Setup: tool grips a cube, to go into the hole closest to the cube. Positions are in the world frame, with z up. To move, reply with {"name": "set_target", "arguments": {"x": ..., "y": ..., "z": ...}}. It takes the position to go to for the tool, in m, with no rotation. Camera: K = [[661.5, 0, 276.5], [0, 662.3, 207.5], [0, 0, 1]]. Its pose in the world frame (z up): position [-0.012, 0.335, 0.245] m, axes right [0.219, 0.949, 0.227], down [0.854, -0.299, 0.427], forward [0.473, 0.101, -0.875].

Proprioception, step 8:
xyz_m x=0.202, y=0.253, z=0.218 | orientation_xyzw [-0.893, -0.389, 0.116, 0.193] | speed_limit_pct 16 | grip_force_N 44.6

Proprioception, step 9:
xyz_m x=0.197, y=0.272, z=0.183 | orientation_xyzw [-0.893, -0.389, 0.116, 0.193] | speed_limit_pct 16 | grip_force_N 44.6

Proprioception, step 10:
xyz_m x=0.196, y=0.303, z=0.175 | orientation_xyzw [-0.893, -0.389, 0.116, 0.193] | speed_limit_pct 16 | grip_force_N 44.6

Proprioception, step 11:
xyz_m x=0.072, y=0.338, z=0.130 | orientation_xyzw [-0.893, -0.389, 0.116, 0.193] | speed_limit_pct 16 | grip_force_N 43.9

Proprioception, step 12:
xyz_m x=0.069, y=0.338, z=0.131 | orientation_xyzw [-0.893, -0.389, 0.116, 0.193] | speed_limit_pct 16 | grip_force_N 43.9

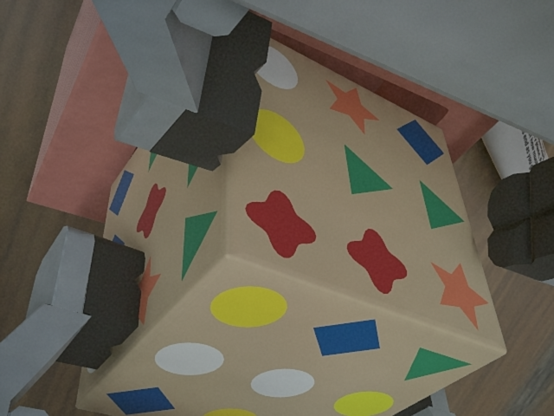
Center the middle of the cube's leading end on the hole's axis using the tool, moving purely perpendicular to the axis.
{"name": "set_target", "arguments": {"x": 0.069, "y": 0.339, "z": 0.131}}

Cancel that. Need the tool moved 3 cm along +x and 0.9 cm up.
{"name": "set_target", "arguments": {"x": 0.099, "y": 0.338, "z": 0.140}}

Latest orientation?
[-0.893, -0.389, 0.116, 0.193]
